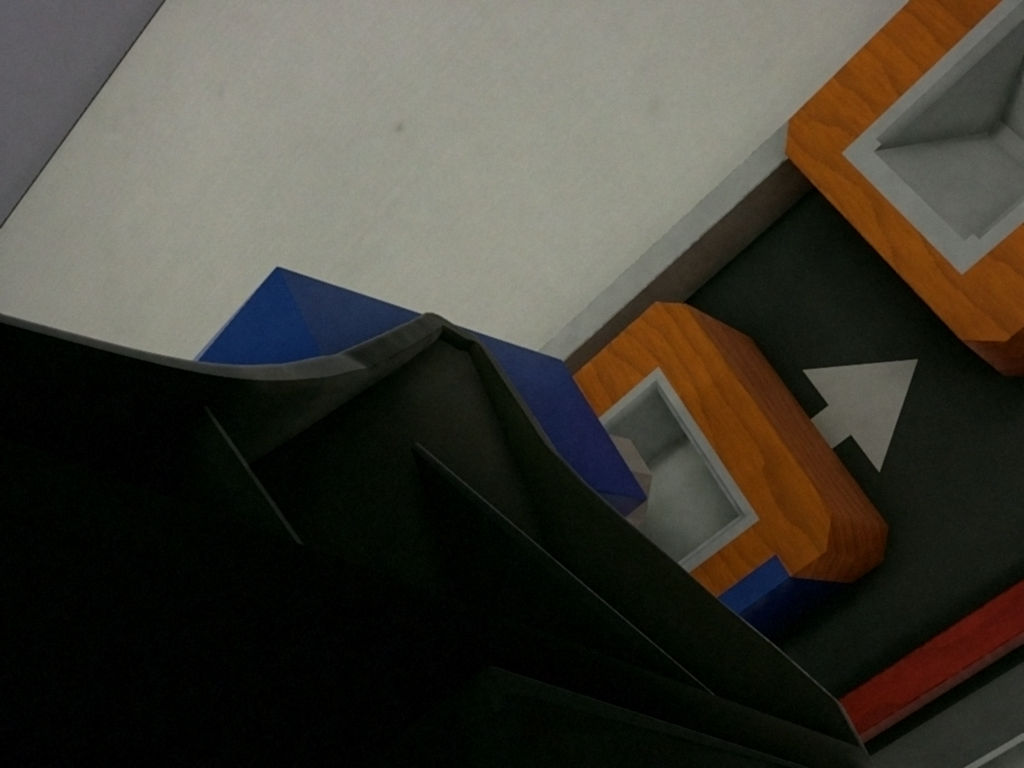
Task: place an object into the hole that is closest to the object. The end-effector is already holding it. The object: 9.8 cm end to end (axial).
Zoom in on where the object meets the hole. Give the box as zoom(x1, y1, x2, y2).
zoom(390, 310, 800, 720)
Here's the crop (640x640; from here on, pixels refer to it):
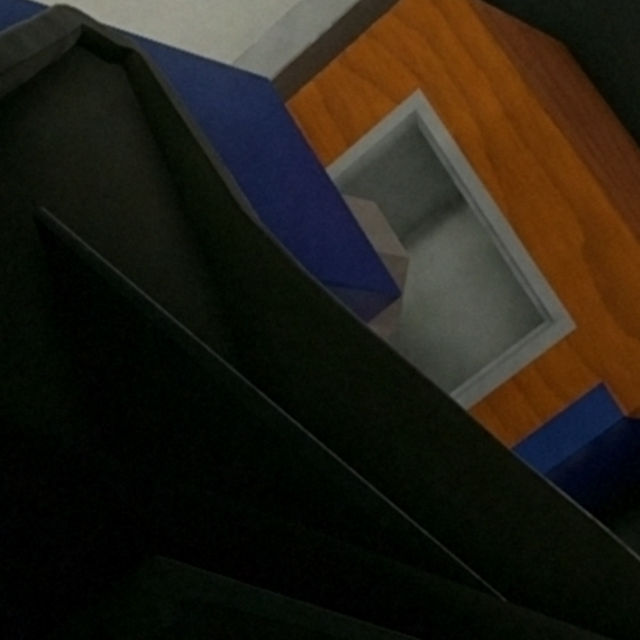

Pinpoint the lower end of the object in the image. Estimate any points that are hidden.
(332, 280)

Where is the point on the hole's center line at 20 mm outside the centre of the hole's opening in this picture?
(299, 275)

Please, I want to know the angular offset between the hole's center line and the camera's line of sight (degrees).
31 degrees

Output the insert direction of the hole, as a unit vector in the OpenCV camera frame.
[0.59, 0.18, 0.78]

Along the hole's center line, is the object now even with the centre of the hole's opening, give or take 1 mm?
no

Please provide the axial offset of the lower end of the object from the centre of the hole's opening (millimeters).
16.5 mm

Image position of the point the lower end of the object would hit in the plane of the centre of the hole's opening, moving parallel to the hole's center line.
(400, 293)
